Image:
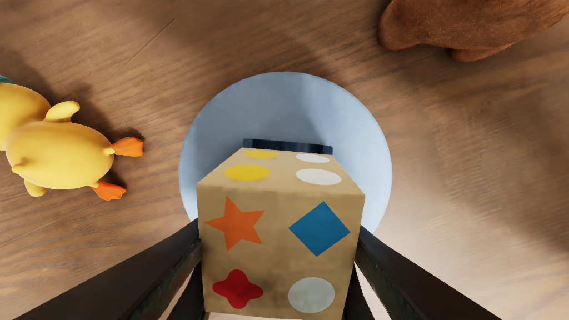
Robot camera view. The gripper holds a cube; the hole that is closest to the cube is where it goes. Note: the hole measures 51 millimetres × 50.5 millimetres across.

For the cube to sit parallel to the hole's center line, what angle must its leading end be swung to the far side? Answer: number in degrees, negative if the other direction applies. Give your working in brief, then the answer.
Leading end at (282,192)
50 mm back along its center line: (277,261)
If it were straight, that would be at (277,250)
The difference has a component of 11.1 px to the far side
At about 2.79 px/mm, that's 11.1 / 2.79 = 4.0 mm
Its rear end leans asin(4.0 / 50) = 5° that way, so its leading end points to the near side
=> 5

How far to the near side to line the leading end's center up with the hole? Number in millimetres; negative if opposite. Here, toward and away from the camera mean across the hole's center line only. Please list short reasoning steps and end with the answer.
Leading end at (282,192), hole at (283,185)
Gap along the axis ≈ 2.3 mm
Pushed straight in, it lands at (282,190)
Its miss has a component of 5.4 px to the far side
Scale that way ≈ 1.65 px/mm
Offset = 5.4 / 1.65 = 3.3 mm
=> 3.3

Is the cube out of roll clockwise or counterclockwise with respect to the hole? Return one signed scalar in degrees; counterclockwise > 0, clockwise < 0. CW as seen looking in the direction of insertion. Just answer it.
1

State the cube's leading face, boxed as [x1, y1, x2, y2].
[239, 146, 331, 232]

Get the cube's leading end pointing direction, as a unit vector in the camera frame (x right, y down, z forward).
[0.03, -0.28, 0.96]

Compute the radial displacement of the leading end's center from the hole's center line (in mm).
3.3 mm
